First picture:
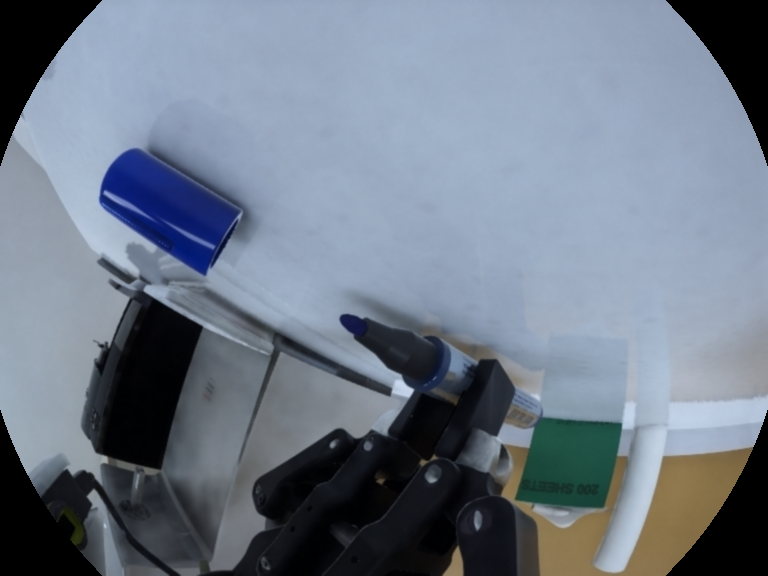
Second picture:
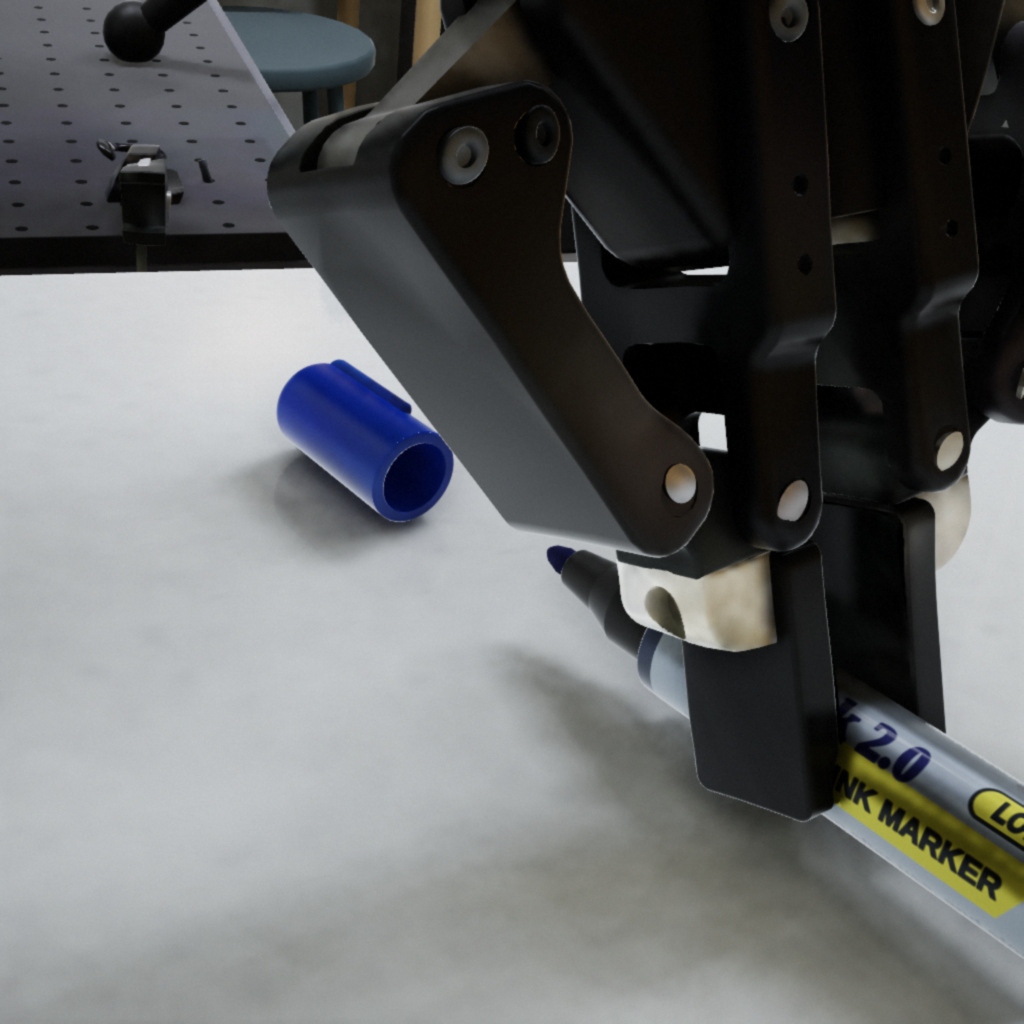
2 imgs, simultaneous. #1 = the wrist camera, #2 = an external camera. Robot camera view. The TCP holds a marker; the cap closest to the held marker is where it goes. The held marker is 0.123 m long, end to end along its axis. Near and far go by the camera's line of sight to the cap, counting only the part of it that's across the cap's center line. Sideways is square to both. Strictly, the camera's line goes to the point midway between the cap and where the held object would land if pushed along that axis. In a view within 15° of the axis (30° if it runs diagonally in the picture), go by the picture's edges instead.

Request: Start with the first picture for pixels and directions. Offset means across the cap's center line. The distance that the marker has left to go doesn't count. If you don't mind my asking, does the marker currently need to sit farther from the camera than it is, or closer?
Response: farther
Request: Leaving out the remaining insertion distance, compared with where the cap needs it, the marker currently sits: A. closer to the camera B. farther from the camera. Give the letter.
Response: A
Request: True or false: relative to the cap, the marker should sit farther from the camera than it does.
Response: True
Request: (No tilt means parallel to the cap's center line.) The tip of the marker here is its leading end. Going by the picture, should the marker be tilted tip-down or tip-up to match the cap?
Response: tip-down
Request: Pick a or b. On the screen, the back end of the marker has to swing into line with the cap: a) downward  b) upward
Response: b
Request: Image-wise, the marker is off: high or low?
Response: Low
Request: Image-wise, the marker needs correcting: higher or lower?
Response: Higher
